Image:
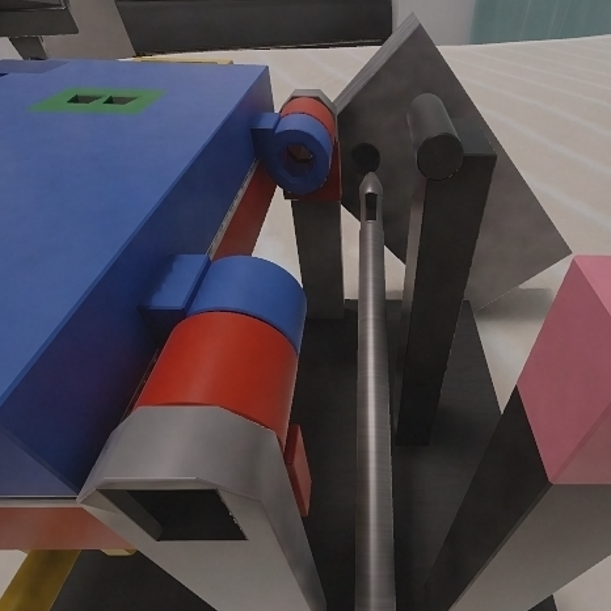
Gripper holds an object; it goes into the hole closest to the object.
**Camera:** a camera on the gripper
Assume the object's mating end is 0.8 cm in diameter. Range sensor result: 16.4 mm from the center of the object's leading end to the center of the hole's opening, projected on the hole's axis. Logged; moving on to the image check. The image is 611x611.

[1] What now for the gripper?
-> Swing the object's tail end 15° to the near side, pivoting on its leading end. Shift the object 2.3 mm left. Then slide it straight in.

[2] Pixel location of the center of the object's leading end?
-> (370, 176)

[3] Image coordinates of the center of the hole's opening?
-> (364, 159)

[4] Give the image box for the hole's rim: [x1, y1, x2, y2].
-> [348, 142, 380, 175]

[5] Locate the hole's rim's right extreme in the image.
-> (380, 159)

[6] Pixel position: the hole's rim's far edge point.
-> (364, 175)

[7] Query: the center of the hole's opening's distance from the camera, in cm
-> 16.7 cm

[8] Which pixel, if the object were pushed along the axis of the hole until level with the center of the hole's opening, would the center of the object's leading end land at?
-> (370, 158)
